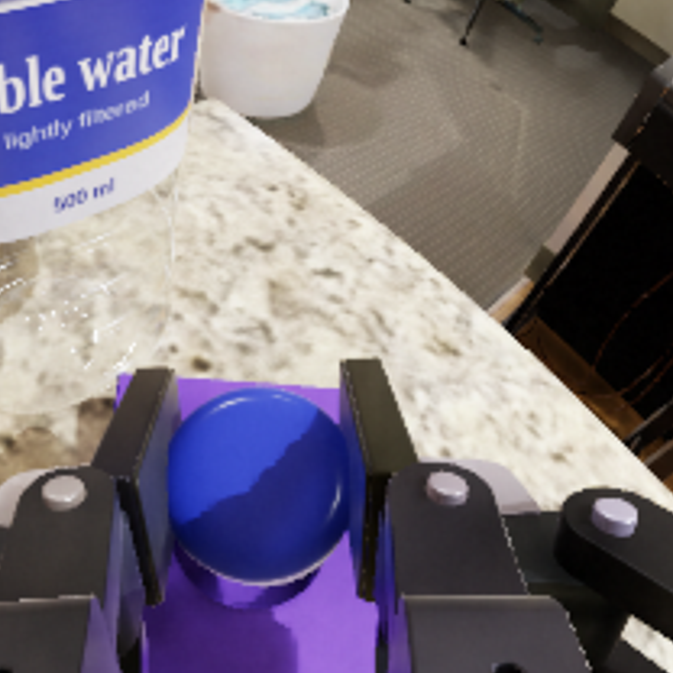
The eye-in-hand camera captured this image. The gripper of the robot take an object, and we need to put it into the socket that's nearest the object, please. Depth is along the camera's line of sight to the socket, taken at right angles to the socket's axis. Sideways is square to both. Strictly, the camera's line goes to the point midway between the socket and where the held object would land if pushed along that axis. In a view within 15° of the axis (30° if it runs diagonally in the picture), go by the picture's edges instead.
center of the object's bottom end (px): (262, 498)
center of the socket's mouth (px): (250, 531)
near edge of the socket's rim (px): (219, 602)
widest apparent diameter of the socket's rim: 159 px
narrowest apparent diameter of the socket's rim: 148 px
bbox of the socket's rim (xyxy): [170, 459, 328, 609]
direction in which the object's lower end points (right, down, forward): [0.01, 0.30, 0.96]
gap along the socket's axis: 19 mm
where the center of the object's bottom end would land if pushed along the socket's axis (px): (247, 531)
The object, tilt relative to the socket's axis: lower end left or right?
right
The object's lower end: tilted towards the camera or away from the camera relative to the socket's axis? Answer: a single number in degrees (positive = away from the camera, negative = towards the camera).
+16
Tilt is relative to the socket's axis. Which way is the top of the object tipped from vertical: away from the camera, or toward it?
toward
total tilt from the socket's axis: 17 degrees
